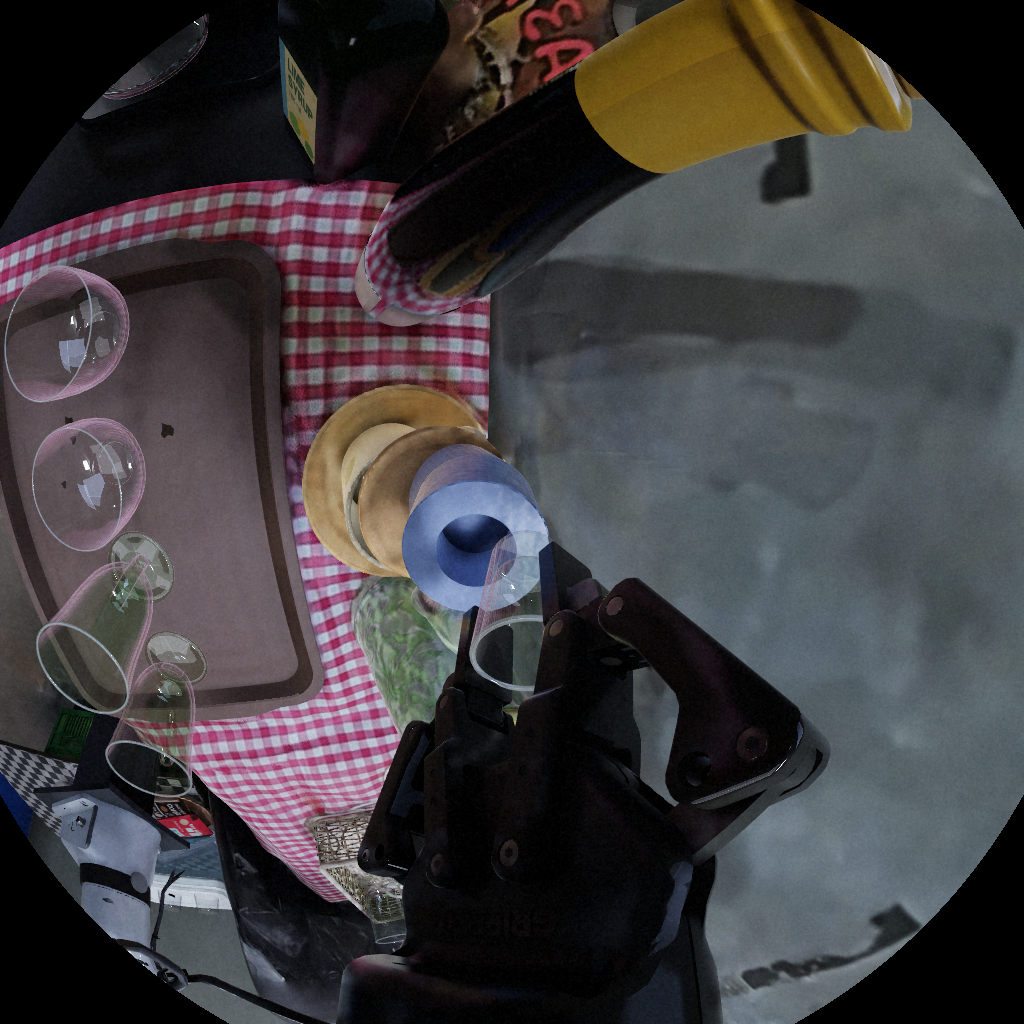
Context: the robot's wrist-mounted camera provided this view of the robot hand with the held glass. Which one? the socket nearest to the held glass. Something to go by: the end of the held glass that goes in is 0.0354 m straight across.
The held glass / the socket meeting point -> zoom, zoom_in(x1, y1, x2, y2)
zoom_in(340, 440, 670, 770)
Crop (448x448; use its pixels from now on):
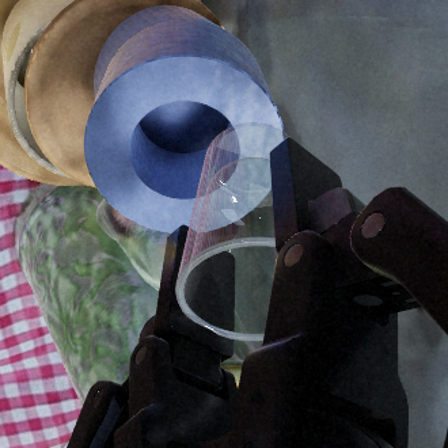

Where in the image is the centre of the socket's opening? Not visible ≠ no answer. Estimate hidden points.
(184, 152)

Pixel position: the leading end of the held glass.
(252, 159)

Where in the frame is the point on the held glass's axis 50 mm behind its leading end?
(255, 277)

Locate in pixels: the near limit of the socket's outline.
(176, 101)

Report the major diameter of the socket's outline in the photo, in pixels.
111 px

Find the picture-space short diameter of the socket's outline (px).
98 px

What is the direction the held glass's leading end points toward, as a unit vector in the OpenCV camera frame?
[0.01, -0.50, 0.87]

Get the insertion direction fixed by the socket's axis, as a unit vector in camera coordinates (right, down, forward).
[-0.09, -0.37, 0.93]

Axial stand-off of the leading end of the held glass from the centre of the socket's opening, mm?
5.2 mm

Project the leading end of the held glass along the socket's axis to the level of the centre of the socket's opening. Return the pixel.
(250, 152)

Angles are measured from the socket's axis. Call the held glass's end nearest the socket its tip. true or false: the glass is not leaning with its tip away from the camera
true

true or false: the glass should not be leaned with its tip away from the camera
false

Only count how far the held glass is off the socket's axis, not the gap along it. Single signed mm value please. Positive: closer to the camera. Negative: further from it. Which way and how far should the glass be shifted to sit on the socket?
3.3

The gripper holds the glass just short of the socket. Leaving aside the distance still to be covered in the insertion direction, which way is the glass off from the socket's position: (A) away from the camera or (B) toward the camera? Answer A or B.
A

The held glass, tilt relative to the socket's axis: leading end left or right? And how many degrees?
right, 7 degrees

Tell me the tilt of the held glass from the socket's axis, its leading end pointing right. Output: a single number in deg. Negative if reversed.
+7
